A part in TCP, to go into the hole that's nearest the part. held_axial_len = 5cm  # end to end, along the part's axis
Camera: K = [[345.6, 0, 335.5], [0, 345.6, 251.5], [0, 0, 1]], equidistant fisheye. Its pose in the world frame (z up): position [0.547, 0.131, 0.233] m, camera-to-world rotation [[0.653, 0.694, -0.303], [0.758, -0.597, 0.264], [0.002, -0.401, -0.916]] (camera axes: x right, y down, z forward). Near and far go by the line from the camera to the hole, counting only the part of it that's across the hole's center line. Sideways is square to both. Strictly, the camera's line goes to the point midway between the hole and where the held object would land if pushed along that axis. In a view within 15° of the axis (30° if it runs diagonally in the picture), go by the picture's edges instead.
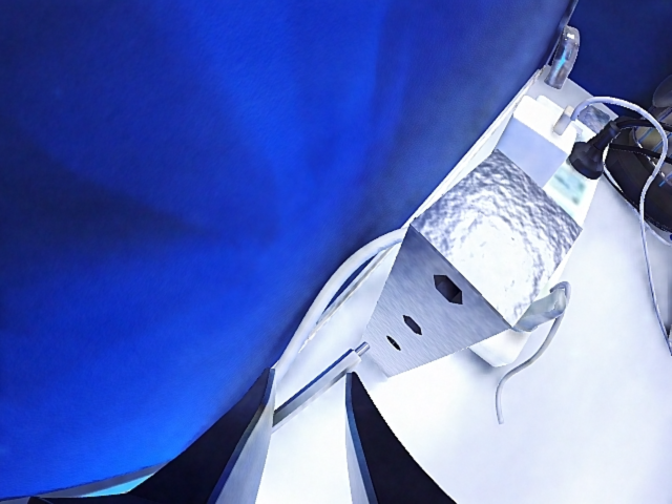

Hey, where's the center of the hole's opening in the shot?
(412, 325)

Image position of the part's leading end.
(367, 344)

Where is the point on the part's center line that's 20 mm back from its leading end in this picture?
(321, 384)

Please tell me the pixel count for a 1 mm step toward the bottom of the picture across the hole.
3.0

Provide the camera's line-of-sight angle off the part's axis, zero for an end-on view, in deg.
79

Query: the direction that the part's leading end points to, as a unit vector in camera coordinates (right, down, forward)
[0.76, -0.59, 0.29]

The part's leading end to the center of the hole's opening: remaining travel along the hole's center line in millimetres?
14.6 mm

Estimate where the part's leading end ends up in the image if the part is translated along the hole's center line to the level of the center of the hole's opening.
(399, 316)

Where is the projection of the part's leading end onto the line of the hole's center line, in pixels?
(379, 355)

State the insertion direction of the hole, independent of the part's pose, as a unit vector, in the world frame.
[0.00, 1.00, 0.00]

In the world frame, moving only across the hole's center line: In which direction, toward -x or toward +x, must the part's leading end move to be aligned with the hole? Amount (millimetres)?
5.3 mm +x

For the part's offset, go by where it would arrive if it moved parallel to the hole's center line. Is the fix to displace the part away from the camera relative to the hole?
No

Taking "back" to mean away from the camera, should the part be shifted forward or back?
forward

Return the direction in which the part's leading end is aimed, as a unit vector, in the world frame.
[0.00, 1.00, -0.02]

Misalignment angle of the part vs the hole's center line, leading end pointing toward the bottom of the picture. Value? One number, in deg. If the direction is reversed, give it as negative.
0

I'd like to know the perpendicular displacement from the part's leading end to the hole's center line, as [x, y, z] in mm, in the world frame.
[5.3, 0.0, 3.9]
